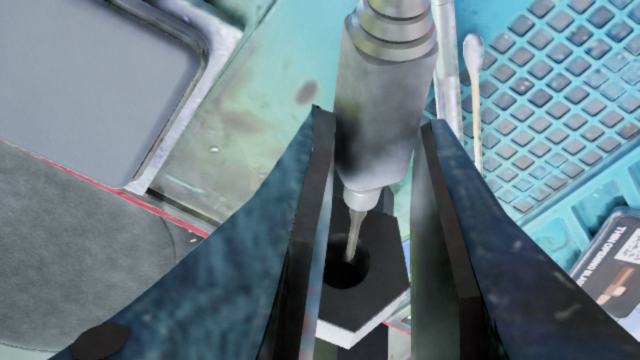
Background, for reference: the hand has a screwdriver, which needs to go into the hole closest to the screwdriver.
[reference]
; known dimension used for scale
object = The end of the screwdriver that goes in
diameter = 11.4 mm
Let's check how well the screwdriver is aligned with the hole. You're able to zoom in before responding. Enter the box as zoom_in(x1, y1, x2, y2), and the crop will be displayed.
zoom_in(250, 150, 460, 360)
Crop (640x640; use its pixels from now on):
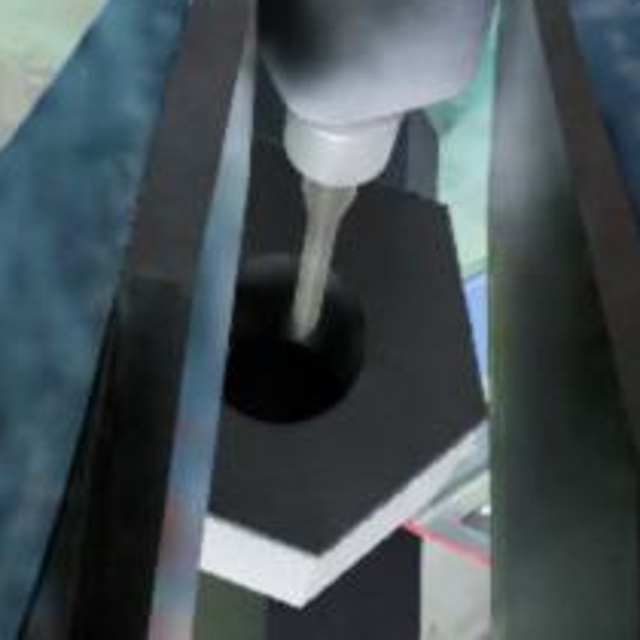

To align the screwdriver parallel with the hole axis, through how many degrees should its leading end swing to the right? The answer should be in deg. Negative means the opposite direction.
4

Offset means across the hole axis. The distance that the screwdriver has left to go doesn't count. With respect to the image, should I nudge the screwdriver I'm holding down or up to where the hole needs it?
up

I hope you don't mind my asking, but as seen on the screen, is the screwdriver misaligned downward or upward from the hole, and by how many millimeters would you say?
Downward, 0.8 mm

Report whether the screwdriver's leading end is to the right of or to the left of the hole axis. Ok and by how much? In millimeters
Right, 1.6 mm

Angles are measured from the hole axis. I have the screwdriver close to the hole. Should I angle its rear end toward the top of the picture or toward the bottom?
Bottom

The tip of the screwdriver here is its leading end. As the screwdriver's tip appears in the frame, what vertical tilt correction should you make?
Tip tilted up

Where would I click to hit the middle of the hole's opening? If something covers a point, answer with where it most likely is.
[281, 337]

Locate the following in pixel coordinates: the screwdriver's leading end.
[302, 330]

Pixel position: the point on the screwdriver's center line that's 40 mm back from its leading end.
[361, 14]

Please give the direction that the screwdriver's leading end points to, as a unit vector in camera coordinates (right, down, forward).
[-0.06, 0.60, 0.80]

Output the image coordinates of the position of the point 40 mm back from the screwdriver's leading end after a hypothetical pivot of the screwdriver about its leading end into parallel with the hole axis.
[320, 203]

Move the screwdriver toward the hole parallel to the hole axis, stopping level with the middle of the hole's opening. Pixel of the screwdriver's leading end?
[300, 347]
